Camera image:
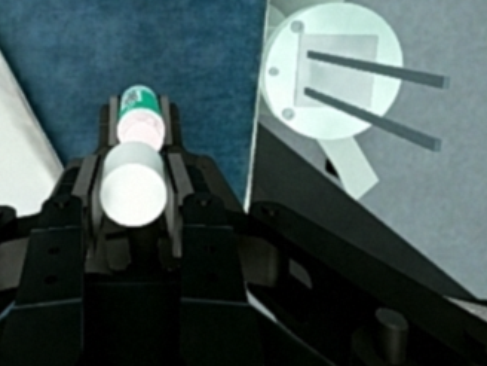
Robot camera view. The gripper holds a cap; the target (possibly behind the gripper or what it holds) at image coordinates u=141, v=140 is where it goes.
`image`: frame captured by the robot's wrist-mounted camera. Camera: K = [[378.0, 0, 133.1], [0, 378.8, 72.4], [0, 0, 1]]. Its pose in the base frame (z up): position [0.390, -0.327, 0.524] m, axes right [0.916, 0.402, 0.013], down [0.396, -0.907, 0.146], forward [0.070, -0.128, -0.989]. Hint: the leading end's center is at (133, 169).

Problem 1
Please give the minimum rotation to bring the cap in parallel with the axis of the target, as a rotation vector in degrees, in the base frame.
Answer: [-2, 0, 0]
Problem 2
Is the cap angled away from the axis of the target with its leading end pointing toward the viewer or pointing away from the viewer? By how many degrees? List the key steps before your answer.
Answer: If it were straight, the cap would be seen about 23° from end-on
It's seen about 24° from end-on
Its rear end leans 24 - 23 = 1° away from the viewer, so its leading end points toward the viewer
Answer: Toward, 1 degree
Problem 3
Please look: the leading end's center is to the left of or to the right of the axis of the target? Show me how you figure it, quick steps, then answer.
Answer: Leading end at (133, 169), target at (141, 140)
Gap along the axis ≈ 24.5 mm
Pushed straight on, it lands at (132, 149)
Its miss has a component of 9.5 px to the left
Scale that way ≈ 1.99 px/mm
Offset = 9.5 / 1.99 = 4.8 mm
Answer: Left
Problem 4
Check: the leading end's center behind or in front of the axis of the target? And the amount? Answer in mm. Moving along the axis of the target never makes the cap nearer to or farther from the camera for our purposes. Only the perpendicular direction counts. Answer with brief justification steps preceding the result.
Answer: Leading end at (133, 169), target at (141, 140)
Gap along the axis ≈ 24.5 mm
Pushed straight on, it lands at (132, 149)
Its miss has a component of 8.1 px away from the viewer
Scale that way ≈ 1.92 px/mm
Offset = 8.1 / 1.92 = 4.2 mm
Answer: Behind, 4.2 mm
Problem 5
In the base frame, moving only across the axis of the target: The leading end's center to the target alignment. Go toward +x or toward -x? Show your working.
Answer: Move to the right ≈ 4.8 mm, along [0.89, 0.46, 0.00]
Move away from the viewer ≈ -4.2 mm, along [0.46, -0.89, 0.00]
x: 4.8 × 0.89 + -4.2 × 0.46 = 2.3 mm
Answer: +x
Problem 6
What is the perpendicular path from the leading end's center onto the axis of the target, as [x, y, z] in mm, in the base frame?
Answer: [2.3, 6.0, 0.0]
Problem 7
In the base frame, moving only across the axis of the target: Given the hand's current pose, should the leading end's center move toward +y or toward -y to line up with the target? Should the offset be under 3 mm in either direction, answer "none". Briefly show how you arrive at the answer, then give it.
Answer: Move to the right ≈ 4.8 mm, along [0.89, 0.46, 0.00]
Move away from the viewer ≈ -4.2 mm, along [0.46, -0.89, 0.00]
y: 4.8 × 0.46 + -4.2 × -0.89 = 5.9 mm
Answer: +y
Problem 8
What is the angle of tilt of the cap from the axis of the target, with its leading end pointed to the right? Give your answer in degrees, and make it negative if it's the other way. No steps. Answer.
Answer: 1
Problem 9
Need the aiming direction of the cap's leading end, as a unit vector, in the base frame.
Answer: [0.00, 0.03, -1.00]
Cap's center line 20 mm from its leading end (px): (133, 191)
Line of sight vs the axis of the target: 19 degrees
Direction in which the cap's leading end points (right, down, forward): [0.00, -0.17, 0.98]
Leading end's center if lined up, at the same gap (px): (143, 159)
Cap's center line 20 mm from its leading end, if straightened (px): (134, 189)
